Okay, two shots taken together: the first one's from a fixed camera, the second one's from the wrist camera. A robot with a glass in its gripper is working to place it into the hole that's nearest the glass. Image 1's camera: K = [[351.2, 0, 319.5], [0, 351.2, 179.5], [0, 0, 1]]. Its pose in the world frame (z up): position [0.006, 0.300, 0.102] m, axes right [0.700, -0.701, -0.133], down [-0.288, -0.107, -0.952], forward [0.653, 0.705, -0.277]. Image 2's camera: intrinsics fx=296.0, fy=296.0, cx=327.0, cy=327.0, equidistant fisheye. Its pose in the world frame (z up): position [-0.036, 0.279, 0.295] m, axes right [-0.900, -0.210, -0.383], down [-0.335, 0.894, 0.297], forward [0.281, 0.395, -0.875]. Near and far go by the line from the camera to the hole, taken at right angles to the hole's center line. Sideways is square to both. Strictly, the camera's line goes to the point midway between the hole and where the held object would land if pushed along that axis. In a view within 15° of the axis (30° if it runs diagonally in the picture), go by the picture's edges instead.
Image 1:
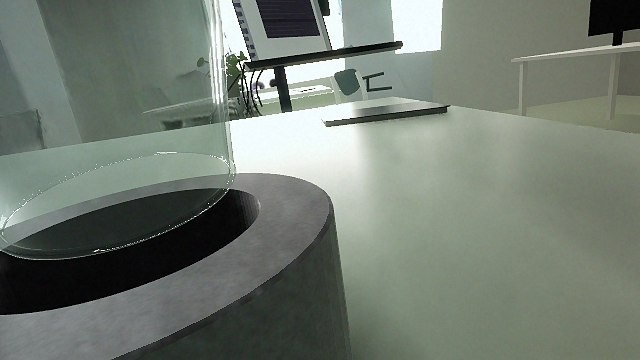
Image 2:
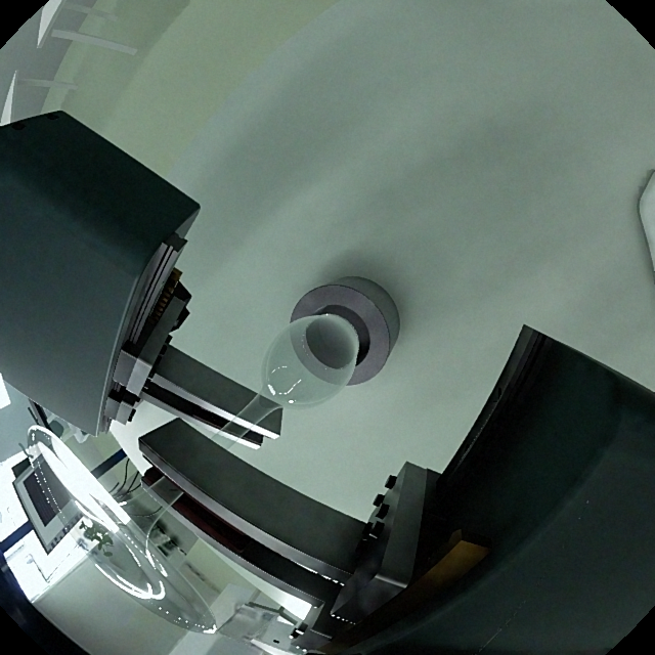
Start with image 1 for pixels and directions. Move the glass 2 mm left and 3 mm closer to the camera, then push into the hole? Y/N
No. Tilt the glass's back end 3° right and 10° farther from the camera, pivoting on its leading end. Then make that move, and slide it straight in.
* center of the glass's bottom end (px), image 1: (129, 192)
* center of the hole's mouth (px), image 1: (132, 230)
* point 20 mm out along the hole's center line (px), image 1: (105, 144)
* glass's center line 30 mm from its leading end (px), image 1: (79, 56)
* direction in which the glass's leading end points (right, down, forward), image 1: [0.09, 0.90, 0.44]
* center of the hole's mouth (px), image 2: (336, 338)
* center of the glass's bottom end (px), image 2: (330, 343)
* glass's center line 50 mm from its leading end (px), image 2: (310, 360)
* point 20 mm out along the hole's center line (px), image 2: (327, 346)
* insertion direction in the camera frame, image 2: [0.38, -0.30, 0.87]
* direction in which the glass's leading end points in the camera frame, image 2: [0.27, -0.18, 0.95]
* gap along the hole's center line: 8 mm
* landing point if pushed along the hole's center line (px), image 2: (333, 339)
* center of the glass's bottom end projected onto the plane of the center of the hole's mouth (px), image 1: (139, 224)
